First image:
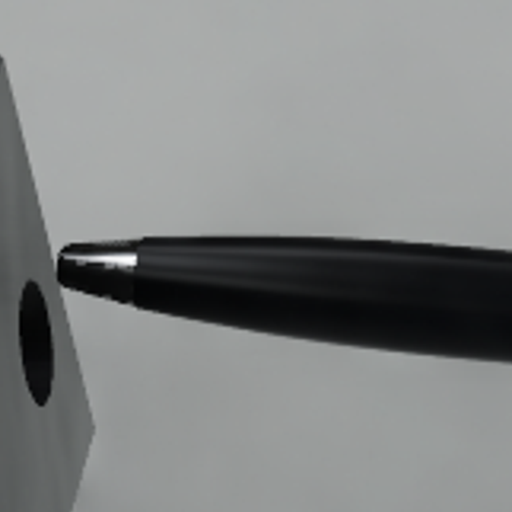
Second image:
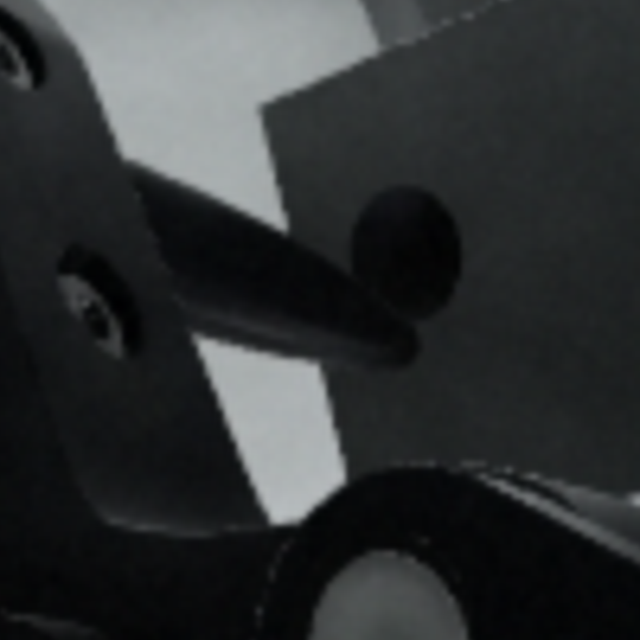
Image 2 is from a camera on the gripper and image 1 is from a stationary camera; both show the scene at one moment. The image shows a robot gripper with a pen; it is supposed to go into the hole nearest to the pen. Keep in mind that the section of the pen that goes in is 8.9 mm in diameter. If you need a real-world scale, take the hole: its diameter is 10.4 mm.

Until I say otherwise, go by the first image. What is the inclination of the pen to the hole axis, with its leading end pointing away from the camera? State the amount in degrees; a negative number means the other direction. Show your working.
If it were straight, the pen would be seen about 76° from end-on
It's seen about 76° from end-on
Its rear end leans 76 - 76 = 0°
So: 0
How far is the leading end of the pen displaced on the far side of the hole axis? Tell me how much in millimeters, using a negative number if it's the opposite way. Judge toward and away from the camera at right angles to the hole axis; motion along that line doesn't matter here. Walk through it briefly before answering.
The first image: leading end at (59,265), hole at (36,342)
The second image: leading end at (403,345), hole at (404,253)
Let g be the gap along the axis, d the offset away from the first image's camera, and s the offset downward in the first image
s ≈ -6.1 mm
In the first image it looks 2.4 mm out along the axis: 0.97 g + 0.26 d = 2.4
In the second image it looks -0.1 mm out along the axis: 0.53 g + 0.83 d - 0.16 s = -0.1
Solving: g = 3.4 mm, d = -3.5 mm
So: -3.5
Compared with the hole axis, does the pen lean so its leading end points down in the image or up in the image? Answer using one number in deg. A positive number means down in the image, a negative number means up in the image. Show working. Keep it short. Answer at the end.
Leading end at (59,265)
30 mm back along its center line: (424,300)
If it were straight, that would be at (424,230)
The difference has a component of 69.6 px down in the image
At about 12.67 px/mm, that's 69.6 / 12.67 = 5.5 mm
Its rear end leans asin(5.5 / 30) = 11° that way, so its leading end points up in the image
So: -11
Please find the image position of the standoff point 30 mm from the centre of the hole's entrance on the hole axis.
(396,310)
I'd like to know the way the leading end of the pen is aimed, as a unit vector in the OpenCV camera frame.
[-0.95, -0.10, 0.29]
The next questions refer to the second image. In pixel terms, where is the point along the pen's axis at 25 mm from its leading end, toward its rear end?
(220,271)
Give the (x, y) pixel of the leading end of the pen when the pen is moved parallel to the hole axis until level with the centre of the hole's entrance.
(427,346)
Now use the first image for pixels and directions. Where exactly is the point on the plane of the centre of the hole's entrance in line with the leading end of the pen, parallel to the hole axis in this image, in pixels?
(18,269)
